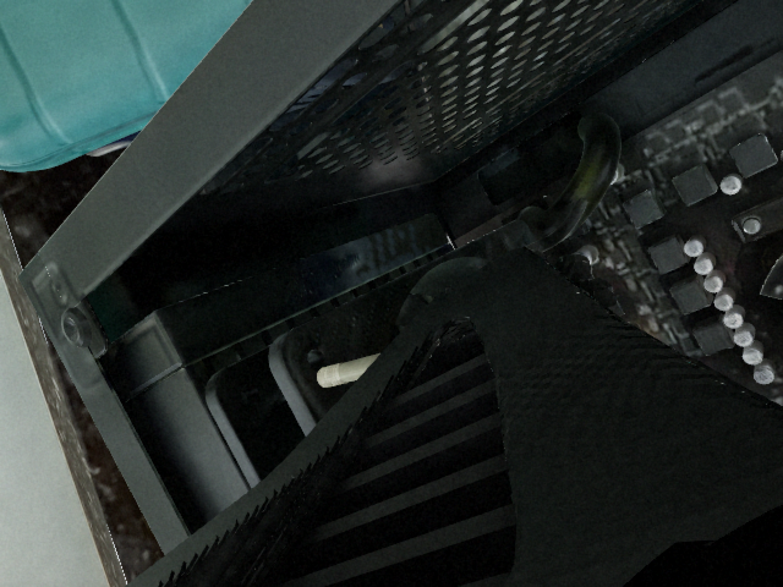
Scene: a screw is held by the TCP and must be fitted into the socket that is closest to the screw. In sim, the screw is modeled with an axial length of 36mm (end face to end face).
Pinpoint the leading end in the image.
(324, 377)
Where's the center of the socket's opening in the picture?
(317, 361)
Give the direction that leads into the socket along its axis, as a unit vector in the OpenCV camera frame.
[-0.71, 0.40, 0.58]
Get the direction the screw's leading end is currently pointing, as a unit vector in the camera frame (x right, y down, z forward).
[-0.61, 0.23, 0.75]
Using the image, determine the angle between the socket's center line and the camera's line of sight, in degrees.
45
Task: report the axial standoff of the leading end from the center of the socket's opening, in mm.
2.8
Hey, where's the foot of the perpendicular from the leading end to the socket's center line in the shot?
(327, 355)
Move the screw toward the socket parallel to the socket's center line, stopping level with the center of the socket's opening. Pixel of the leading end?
(313, 382)
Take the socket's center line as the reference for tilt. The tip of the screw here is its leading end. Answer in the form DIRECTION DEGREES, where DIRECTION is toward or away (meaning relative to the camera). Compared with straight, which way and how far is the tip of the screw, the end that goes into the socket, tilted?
away 13
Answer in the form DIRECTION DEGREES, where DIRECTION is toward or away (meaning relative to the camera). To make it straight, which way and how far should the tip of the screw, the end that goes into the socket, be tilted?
toward 13
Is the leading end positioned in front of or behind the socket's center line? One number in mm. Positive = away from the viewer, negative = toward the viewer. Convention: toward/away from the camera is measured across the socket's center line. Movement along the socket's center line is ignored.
-3.0
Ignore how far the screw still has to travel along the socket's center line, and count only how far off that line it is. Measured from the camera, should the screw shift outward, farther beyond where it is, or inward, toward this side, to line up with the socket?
Outward
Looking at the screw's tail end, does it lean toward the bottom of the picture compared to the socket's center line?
Yes
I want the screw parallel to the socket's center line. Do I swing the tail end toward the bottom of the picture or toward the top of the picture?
Up
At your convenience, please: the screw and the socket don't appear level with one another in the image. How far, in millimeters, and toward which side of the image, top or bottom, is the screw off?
Toward the bottom, 3.1 mm
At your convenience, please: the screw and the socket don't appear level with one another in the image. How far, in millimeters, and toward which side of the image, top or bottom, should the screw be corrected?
Toward the top, 3.1 mm
